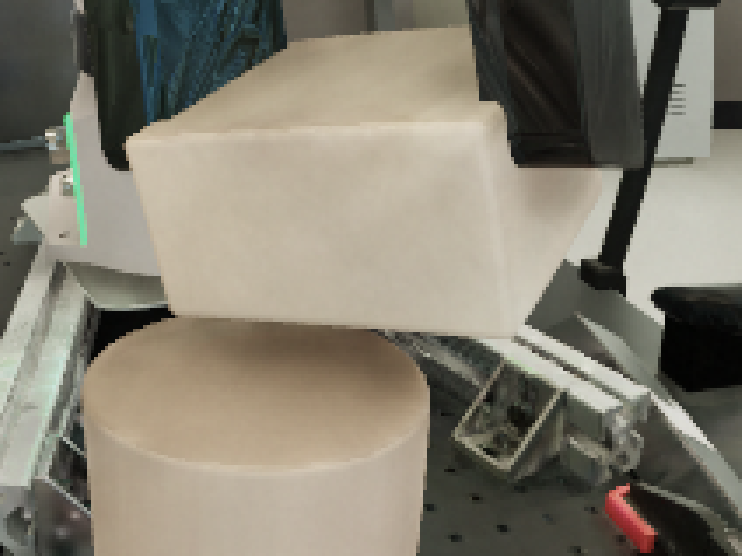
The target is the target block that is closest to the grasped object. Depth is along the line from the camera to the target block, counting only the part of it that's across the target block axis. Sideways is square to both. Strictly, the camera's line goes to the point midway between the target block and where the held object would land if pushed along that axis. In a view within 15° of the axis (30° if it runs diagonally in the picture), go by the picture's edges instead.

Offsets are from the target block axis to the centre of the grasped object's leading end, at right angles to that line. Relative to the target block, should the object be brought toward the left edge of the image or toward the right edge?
It should be brought toward the left edge.
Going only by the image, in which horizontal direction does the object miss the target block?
Rightward
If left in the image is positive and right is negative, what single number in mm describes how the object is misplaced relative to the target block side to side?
-12 mm
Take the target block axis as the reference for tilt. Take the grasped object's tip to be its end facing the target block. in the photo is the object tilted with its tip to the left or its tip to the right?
right
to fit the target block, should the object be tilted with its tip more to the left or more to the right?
left
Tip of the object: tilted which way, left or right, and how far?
10° to the right
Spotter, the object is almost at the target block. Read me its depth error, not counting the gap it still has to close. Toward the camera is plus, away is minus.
-8 mm
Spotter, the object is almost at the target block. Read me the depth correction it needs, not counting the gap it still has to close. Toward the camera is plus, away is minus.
+8 mm
